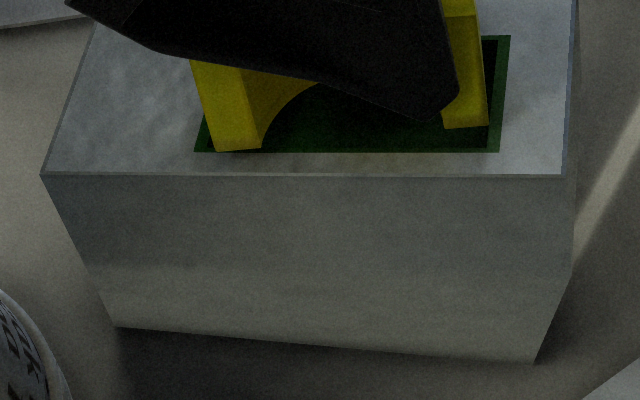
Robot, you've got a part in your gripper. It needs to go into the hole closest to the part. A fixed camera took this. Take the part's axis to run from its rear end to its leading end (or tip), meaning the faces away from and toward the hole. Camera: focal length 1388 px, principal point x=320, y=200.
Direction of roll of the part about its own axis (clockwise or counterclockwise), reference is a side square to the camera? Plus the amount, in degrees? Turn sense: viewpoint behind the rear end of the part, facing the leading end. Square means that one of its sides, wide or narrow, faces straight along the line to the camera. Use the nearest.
8° clockwise
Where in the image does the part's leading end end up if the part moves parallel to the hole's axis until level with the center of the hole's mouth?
x=352, y=99
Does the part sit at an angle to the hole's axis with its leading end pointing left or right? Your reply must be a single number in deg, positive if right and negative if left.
-1
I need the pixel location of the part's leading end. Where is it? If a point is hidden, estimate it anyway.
x=350, y=92
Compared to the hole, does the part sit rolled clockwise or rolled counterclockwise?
Counterclockwise
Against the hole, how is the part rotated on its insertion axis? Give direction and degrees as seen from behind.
Anticlockwise 9°
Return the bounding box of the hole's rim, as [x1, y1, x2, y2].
[206, 39, 498, 148]
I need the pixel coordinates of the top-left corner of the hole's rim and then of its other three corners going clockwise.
x=234, y=43, x=498, y=39, x=486, y=148, x=206, y=147
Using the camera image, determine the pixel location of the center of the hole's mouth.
x=353, y=93
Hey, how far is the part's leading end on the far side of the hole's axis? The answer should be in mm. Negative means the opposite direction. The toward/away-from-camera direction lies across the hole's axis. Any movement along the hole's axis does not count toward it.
-2.0
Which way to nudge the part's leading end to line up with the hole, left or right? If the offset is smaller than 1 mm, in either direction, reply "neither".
neither
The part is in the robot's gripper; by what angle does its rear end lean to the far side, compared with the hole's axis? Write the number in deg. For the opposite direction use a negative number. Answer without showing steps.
1
